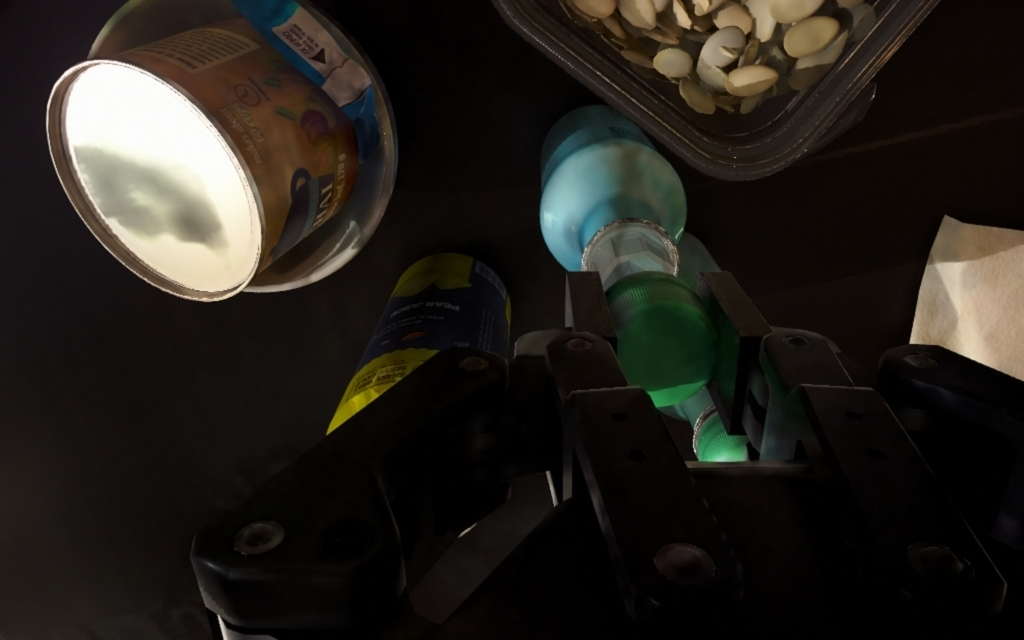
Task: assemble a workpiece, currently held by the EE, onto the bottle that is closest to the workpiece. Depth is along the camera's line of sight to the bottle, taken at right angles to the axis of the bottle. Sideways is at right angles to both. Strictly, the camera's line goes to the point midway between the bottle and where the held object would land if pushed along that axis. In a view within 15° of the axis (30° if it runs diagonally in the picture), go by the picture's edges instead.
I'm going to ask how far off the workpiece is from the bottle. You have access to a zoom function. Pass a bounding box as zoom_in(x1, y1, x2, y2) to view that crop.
zoom_in(570, 220, 770, 420)
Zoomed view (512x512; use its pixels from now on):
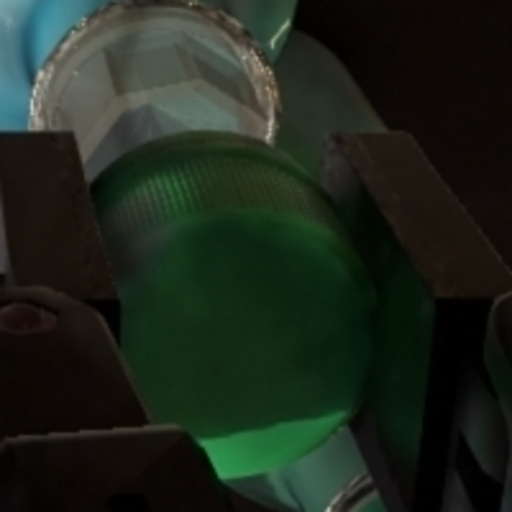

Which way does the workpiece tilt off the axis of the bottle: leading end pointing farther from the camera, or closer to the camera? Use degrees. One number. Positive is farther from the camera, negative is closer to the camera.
-1

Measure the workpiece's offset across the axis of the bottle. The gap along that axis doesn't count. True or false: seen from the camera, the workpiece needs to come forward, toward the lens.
True
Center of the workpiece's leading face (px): [196, 256]
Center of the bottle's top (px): [175, 180]
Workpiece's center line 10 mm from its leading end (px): [214, 305]

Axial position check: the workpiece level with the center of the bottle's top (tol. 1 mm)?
No
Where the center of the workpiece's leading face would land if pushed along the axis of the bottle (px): [177, 202]
